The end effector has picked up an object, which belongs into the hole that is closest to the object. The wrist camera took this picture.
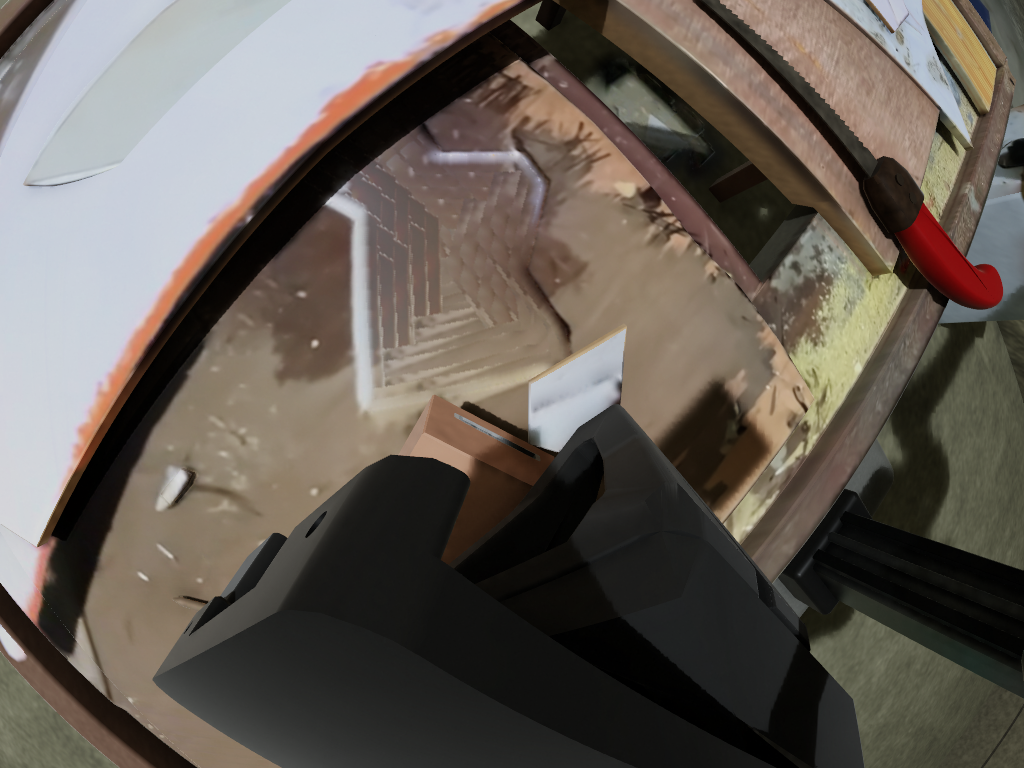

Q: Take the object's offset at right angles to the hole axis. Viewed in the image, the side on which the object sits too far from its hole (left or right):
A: Right

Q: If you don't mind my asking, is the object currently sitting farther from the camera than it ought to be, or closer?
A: closer

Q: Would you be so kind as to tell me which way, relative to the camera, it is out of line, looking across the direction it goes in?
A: Toward the camera
